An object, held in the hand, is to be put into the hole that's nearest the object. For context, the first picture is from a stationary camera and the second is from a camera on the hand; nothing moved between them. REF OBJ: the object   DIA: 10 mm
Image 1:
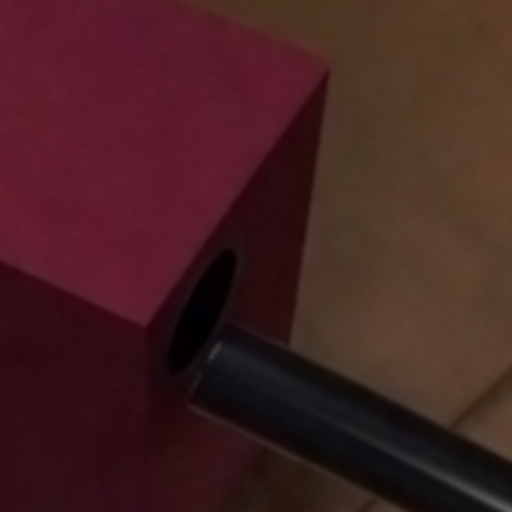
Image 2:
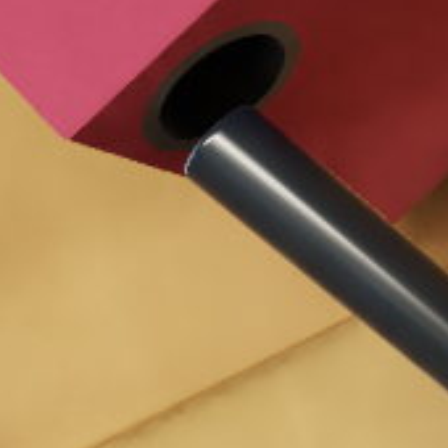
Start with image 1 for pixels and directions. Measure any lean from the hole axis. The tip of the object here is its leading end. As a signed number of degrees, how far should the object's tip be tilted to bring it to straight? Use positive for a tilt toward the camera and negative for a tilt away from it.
-11°
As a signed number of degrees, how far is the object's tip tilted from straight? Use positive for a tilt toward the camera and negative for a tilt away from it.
+11°
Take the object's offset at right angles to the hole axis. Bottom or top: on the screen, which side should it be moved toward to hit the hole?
top
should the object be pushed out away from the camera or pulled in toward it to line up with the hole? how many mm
pushed out away from the camera, 1 mm
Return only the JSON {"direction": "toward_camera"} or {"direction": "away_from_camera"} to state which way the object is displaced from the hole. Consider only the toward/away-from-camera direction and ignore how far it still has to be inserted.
{"direction": "toward_camera"}
